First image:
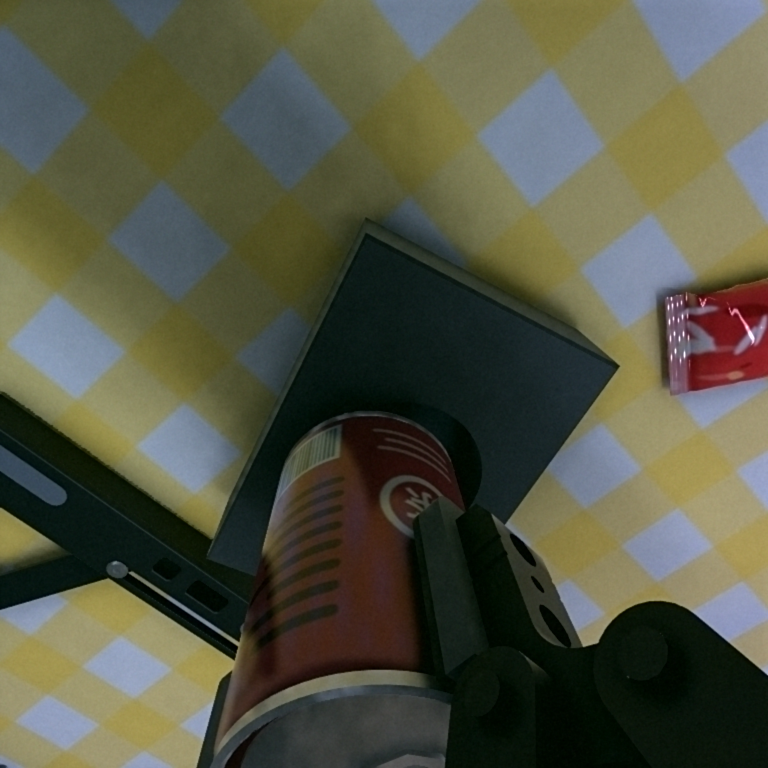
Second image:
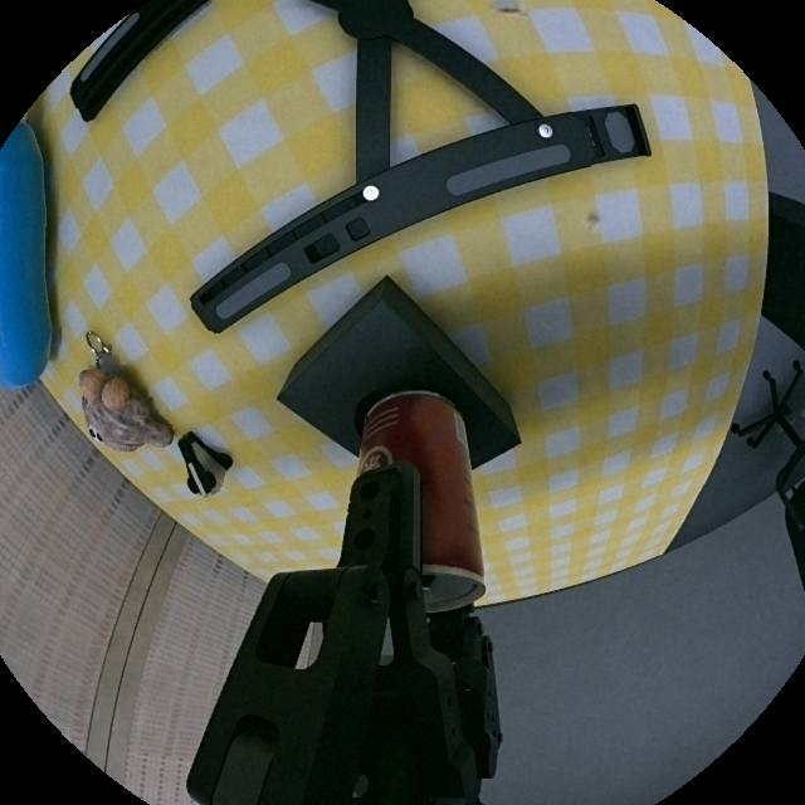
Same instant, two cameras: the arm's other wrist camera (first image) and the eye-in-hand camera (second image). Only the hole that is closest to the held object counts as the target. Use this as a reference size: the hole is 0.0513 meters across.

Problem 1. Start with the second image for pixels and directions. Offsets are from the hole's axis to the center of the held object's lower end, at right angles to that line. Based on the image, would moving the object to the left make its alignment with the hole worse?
No
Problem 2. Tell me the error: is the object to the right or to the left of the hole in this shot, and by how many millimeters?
To the right, 7.7 millimeters
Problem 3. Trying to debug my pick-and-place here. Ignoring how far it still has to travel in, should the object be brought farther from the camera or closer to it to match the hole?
Farther
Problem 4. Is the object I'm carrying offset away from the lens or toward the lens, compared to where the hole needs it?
It's offset toward the lens.
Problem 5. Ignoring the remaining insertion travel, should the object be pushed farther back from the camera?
Yes.
